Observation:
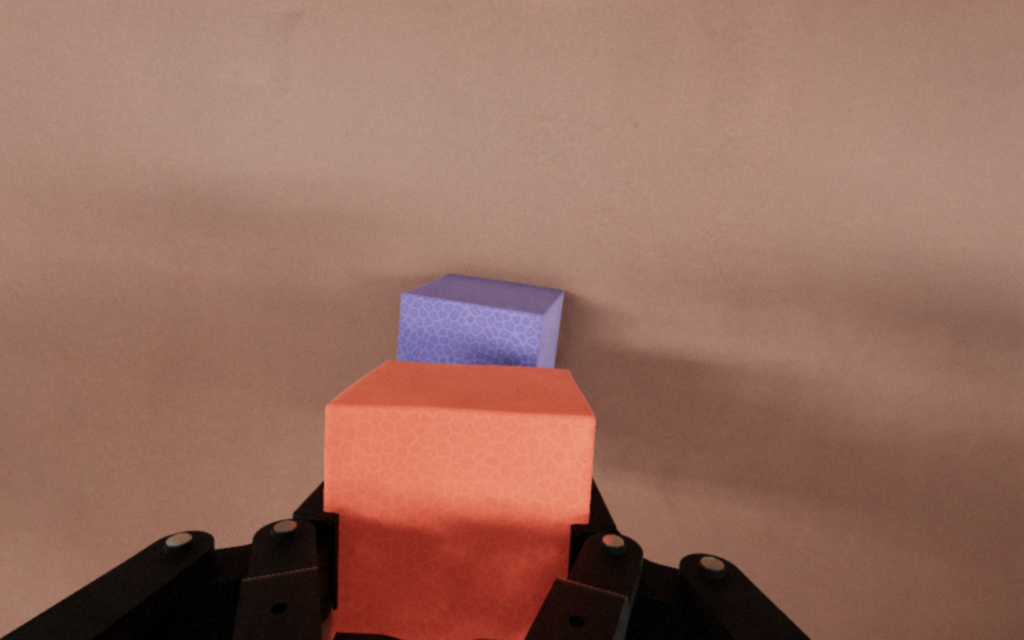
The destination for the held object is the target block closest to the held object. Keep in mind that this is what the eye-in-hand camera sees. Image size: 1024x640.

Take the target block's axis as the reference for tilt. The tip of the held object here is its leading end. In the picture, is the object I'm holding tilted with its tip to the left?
Yes
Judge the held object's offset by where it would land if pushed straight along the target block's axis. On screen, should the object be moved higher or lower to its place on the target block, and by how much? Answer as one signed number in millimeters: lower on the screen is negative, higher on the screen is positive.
+12.5 mm
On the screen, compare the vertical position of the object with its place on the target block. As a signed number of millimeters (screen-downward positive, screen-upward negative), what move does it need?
-12.5 mm
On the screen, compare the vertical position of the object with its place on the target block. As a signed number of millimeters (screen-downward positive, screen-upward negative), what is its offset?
+12.5 mm
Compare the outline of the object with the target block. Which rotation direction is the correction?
Clockwise
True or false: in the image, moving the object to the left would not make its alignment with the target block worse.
True
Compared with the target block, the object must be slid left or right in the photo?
Left
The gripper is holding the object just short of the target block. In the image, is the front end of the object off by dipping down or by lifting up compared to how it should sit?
down
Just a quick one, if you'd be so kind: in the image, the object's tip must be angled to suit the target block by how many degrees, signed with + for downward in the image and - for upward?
-7°
